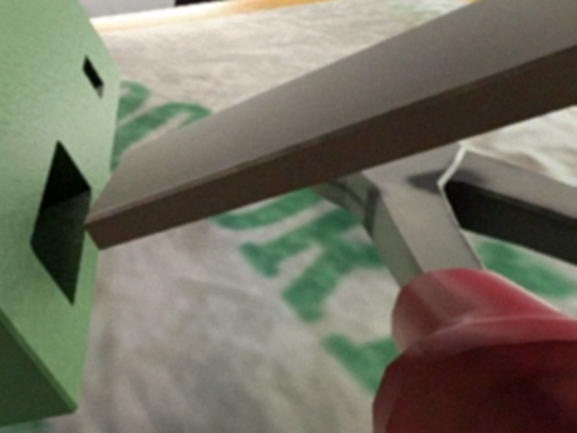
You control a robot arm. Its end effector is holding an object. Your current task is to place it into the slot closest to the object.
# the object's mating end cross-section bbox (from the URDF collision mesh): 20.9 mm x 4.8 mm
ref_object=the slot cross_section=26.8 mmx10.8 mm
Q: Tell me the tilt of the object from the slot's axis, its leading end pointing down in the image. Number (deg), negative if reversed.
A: 0
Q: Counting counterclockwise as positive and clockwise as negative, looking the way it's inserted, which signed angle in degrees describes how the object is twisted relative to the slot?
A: -9°
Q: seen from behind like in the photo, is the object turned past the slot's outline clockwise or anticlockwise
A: clockwise
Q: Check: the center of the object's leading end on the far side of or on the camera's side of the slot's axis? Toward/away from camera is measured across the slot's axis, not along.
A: Far side
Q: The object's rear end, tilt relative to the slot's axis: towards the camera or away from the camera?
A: Towards
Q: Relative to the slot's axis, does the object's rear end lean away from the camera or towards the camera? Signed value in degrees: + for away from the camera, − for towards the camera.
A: -11
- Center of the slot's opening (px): (64, 214)
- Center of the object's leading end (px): (111, 197)
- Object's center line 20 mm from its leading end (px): (248, 146)
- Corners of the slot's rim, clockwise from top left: (57, 137), (92, 189), (73, 307), (28, 246)
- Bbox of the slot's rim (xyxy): [28, 137, 92, 307]
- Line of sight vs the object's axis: 60°
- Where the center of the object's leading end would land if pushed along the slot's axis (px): (79, 209)
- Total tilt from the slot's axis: 11°
